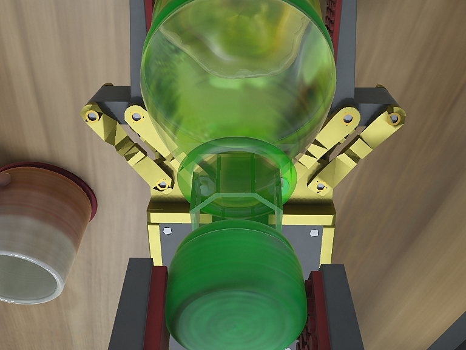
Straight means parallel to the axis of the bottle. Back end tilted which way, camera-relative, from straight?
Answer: Toward the camera.
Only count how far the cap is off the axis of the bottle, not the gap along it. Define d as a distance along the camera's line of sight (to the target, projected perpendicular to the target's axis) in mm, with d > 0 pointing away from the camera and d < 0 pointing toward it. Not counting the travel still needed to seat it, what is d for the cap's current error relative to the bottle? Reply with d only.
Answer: -2
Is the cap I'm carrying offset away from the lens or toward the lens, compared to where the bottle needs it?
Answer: It's offset toward the lens.
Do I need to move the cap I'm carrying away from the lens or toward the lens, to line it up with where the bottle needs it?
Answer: I need to move it away from the lens.
